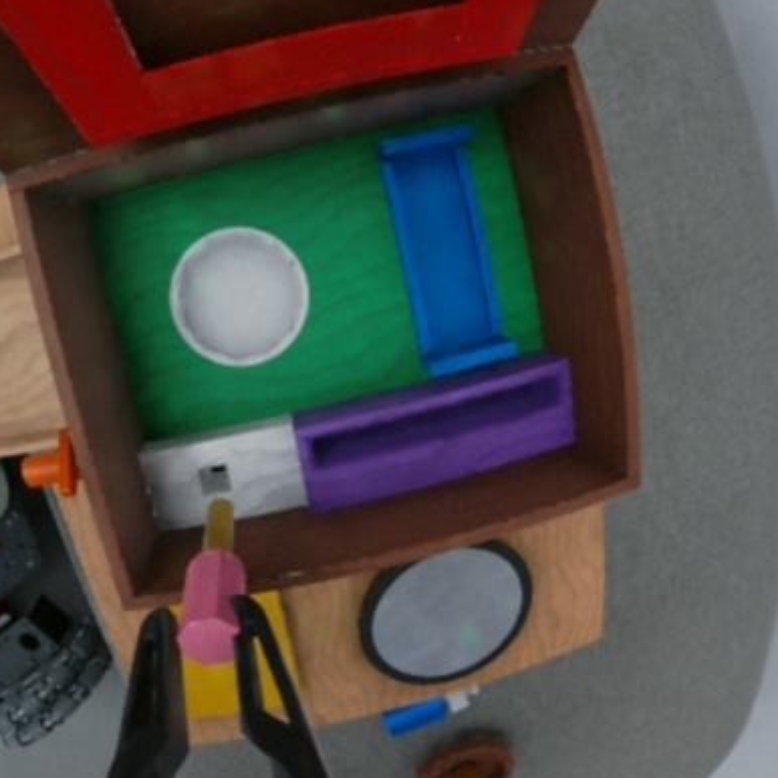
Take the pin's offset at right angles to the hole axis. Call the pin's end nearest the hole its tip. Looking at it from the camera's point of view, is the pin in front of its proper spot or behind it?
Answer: front

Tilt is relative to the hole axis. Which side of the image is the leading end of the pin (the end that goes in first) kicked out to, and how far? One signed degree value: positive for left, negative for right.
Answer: 2.8°

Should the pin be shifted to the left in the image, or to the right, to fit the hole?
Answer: It should be shifted to the left.

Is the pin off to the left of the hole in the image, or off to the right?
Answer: It's off to the right.

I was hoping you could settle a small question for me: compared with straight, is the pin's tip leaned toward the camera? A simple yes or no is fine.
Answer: Yes

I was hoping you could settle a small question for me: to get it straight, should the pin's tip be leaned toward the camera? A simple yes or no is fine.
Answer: No
